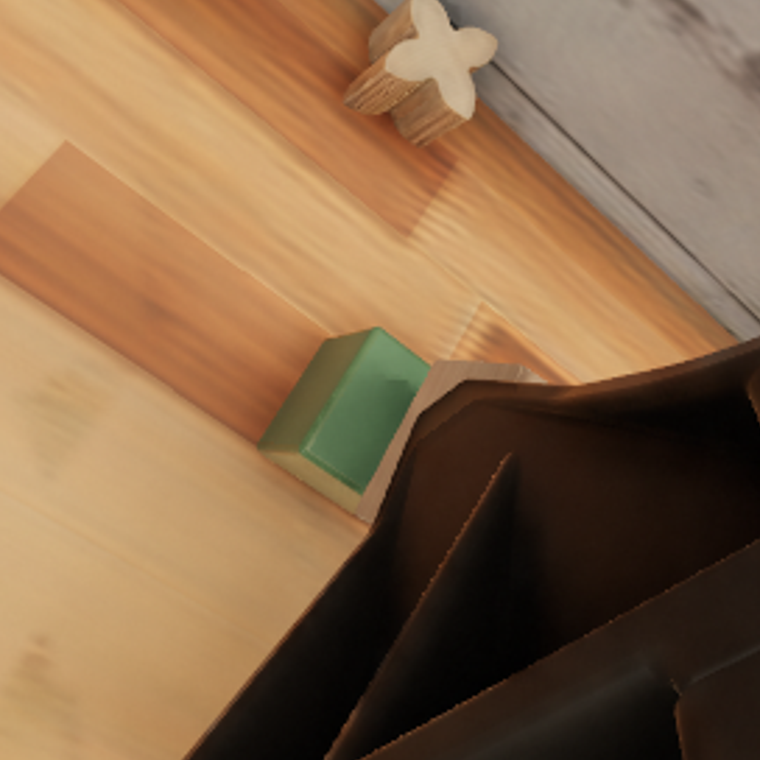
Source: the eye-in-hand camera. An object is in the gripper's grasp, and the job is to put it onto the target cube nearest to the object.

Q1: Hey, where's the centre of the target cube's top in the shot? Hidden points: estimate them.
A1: (395, 424)
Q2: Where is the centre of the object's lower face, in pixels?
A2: (461, 472)
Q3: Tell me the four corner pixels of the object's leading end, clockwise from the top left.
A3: (435, 357), (556, 436), (487, 586), (352, 513)
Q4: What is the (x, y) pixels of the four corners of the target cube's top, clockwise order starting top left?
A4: (378, 322), (480, 400), (412, 529), (297, 452)
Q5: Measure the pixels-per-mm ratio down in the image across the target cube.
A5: 5.2
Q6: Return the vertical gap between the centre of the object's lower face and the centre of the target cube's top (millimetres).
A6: 21 mm
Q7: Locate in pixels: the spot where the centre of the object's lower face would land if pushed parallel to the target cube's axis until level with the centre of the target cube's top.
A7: (406, 466)
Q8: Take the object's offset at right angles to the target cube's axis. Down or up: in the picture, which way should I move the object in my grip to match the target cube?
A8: up
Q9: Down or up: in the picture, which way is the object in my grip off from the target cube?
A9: down
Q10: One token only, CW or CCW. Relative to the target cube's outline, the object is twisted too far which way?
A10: CCW
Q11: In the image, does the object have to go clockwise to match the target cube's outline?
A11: Yes.
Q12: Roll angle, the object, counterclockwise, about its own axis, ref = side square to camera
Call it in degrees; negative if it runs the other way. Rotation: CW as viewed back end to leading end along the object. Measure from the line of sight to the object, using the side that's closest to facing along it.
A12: -10
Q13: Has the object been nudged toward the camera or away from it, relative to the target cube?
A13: Away from it
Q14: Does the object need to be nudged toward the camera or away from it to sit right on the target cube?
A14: Toward it
